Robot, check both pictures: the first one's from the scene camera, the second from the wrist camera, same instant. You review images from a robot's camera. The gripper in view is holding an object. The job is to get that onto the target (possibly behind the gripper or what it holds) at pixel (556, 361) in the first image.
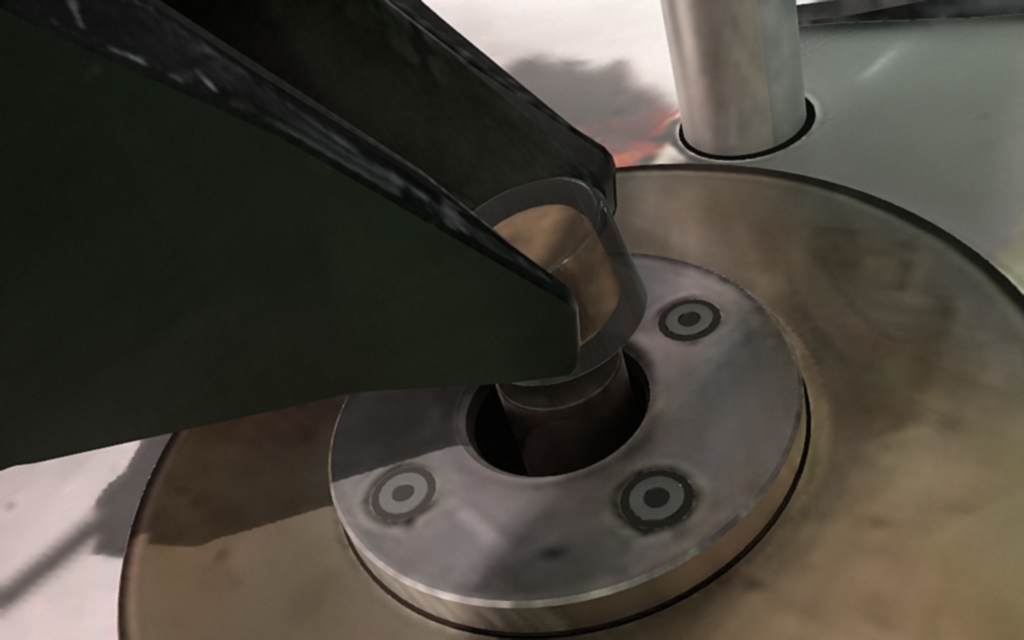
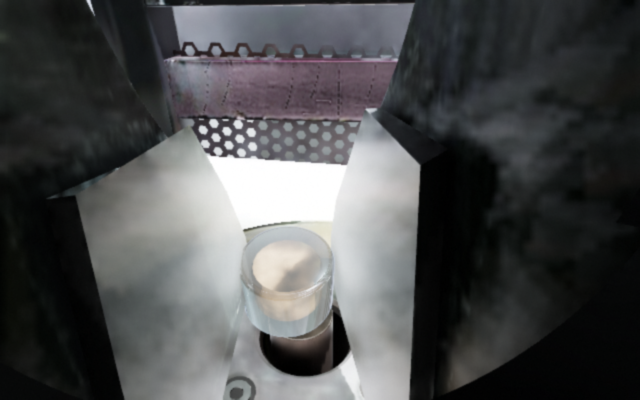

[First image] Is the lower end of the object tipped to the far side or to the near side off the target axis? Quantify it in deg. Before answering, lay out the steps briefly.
Lower end at [565, 323]
10 mm back along its center line: [537, 271]
If it were straight, that would be at [549, 268]
The difference has a component of 1.9 px to the far side
At about 4.39 px/mm, that's 1.9 / 4.39 = 0.4 mm
Its rear end leans asin(0.4 / 10) = 2° that way, so its lower end points to the near side
=> Near side, 2°
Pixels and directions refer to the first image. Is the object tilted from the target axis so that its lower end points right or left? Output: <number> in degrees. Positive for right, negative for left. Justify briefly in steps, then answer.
Lower end at [565, 323]
10 mm back along its center line: [537, 271]
If it were straight, that would be at [549, 268]
The difference has a component of 12.2 px left
At about 7.46 px/mm, that's 12.2 / 7.46 = 1.6 mm
Its rear end leans asin(1.6 / 10) = 9° that way, so its lower end points right
=> +9
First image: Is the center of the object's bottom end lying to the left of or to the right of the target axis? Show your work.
Lower end at [565, 323], target at [556, 361]
Gap along the axis ≈ 4.3 mm
Pushed straight on, it lands at [572, 346]
Its miss has a component of 19.3 px right
Scale that way ≈ 7.07 px/mm
Offset = 19.3 / 7.07 = 2.7 mm
=> Right
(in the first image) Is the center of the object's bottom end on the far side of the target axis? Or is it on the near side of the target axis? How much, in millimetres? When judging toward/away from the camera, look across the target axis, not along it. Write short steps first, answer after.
The first image: lower end at [565, 323], target at [556, 361]
The second image: lower end at [288, 298], target at [300, 312]
Let g be the gap along the axis, d the offset away from the first image's camera, and s the offset to the right in the first image
s ≈ 2.7 mm
In the first image it looks 4.7 mm out along the axis: 0.75 g + 0.66 d - 0.01 s = 4.7
In the second image it looks -3.1 mm across the axis (right is positive): -0.94 d - 0.33 s = -3.1
Solving: g = 4.2 mm, d = 2.4 mm
=> Far side, 2.4 mm
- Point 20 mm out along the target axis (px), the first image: [521, 250]
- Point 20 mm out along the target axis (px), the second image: [297, 257]
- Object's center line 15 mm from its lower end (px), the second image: [286, 262]
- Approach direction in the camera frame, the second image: [0.01, 0.87, 0.49]
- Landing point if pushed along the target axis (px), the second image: [289, 308]
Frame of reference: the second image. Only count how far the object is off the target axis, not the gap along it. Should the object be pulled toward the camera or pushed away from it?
pulled
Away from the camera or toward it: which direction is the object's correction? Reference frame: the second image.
Toward the camera.
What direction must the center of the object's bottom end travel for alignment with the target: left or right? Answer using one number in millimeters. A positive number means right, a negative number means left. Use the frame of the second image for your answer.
+3.0
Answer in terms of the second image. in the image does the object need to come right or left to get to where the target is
right
